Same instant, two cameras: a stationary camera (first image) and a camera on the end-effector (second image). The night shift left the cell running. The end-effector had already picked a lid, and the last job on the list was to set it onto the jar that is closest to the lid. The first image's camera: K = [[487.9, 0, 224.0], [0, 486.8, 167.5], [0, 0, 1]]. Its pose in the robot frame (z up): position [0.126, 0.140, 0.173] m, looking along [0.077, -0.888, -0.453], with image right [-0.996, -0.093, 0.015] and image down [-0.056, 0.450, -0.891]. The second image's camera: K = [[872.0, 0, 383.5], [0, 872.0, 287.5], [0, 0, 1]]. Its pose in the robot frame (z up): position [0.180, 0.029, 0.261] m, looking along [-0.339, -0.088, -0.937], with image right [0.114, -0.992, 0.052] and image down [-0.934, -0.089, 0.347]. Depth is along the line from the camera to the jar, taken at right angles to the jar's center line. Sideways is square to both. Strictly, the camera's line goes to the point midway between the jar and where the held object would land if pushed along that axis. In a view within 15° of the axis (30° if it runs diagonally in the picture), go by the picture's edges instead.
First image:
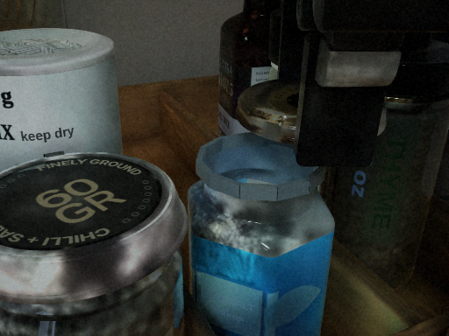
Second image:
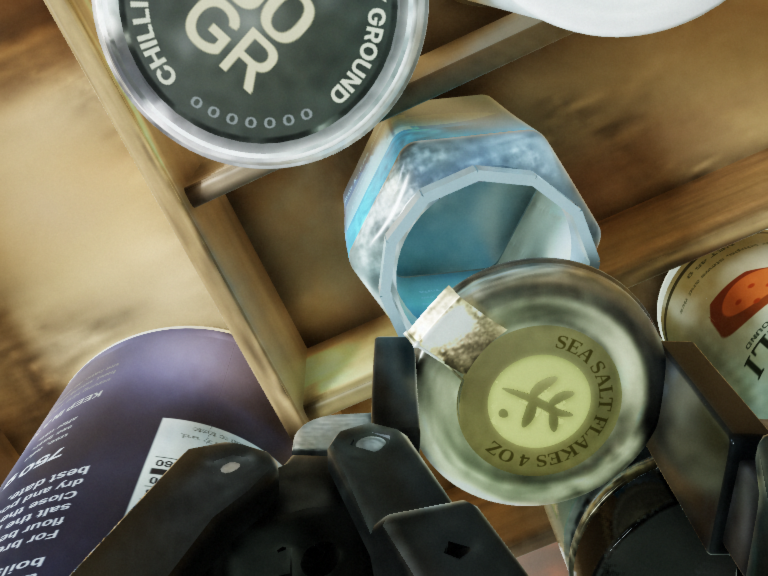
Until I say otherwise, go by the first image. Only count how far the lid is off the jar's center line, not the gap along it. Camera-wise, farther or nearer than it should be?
Farther
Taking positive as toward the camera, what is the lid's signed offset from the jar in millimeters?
-9 mm
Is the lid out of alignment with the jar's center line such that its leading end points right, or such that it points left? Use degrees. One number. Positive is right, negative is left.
0
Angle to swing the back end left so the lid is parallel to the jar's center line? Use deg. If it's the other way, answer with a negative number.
0
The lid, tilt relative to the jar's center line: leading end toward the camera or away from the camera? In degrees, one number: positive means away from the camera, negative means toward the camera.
1
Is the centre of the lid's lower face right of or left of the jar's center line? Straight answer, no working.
right
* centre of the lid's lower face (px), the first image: [309, 116]
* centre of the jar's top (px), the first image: [260, 156]
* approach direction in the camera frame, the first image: [-0.01, 0.89, 0.45]
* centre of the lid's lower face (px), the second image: [531, 380]
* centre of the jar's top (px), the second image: [490, 279]
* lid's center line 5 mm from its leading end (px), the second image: [537, 393]
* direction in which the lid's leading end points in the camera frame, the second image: [-0.04, -0.34, 0.94]
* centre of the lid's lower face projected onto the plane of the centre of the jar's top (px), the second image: [519, 355]
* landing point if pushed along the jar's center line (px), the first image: [306, 148]
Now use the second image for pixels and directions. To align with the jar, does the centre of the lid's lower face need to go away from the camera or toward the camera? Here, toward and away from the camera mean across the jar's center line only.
toward
